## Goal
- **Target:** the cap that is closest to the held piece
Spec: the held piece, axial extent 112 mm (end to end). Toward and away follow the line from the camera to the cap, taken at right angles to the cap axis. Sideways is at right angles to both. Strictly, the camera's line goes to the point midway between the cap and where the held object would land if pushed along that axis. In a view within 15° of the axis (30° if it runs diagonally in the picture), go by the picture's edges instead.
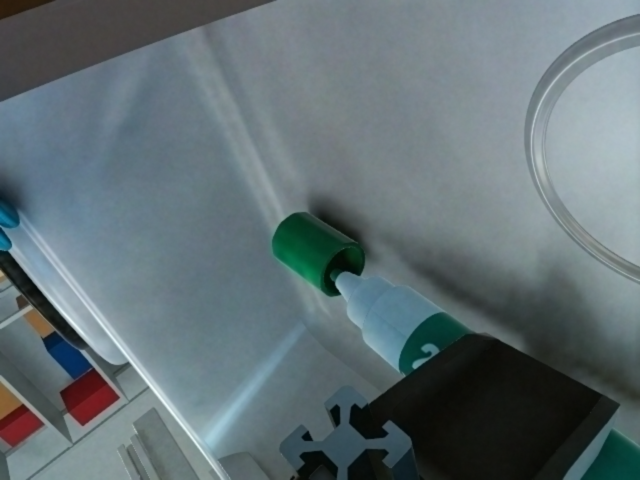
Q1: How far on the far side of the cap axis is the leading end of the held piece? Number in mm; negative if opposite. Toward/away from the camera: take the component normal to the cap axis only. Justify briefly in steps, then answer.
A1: Leading end at (334, 273), cap at (343, 270)
Gap along the axis ≈ 0.8 mm
Pushed straight in, it lands at (332, 271)
Its miss has a component of 8.6 px closer to the camera
Scale that way ≈ 2.24 px/mm
Offset = 8.6 / 2.24 = 3.8 mm
So: -3.8
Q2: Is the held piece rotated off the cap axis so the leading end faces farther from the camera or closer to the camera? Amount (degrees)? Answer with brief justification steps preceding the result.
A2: Leading end at (334, 273)
50 mm back along its center line: (481, 388)
If it were straight, that would be at (489, 379)
The difference has a component of 1.9 px closer to the camera
At about 1.69 px/mm, that's 1.9 / 1.69 = 1.1 mm
Its tail end leans asin(1.1 / 50) = 1° that way, so its leading end points farther from the camera
So: farther, 1 degree
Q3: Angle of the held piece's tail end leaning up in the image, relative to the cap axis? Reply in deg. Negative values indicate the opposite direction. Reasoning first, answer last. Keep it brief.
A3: Leading end at (334, 273)
50 mm back along its center line: (481, 388)
If it were straight, that would be at (489, 379)
The difference has a component of 11.2 px down in the image
At about 4.84 px/mm, that's 11.2 / 4.84 = 2.3 mm
Its tail end leans asin(2.3 / 50) = 3° that way, so its leading end points up in the image
So: -3
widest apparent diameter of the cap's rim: 50 px
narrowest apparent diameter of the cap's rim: 31 px
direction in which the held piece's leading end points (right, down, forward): [-0.59, -0.43, 0.68]
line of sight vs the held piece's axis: 50 degrees
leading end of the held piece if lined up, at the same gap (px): (345, 271)
